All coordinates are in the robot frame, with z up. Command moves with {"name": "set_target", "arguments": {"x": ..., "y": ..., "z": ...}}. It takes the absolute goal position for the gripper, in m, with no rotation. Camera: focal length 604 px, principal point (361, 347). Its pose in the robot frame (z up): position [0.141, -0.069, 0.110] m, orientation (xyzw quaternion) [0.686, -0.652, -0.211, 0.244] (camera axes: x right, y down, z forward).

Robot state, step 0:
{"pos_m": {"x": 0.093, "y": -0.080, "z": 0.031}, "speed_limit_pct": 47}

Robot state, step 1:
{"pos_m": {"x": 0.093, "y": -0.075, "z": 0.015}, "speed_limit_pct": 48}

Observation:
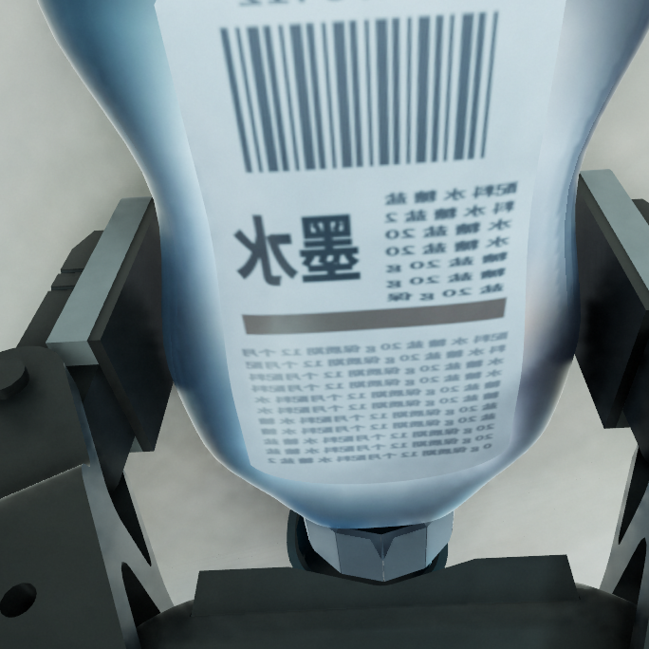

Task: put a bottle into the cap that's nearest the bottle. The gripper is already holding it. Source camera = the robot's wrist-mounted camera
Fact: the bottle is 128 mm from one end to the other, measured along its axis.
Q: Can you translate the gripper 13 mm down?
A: {"name": "set_target", "arguments": {"x": 0.093, "y": -0.075, "z": 0.002}}
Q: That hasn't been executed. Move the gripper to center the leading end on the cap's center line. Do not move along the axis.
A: {"name": "set_target", "arguments": {"x": 0.093, "y": -0.073, "z": 0.012}}
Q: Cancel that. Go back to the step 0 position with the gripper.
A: {"name": "set_target", "arguments": {"x": 0.093, "y": -0.080, "z": 0.031}}
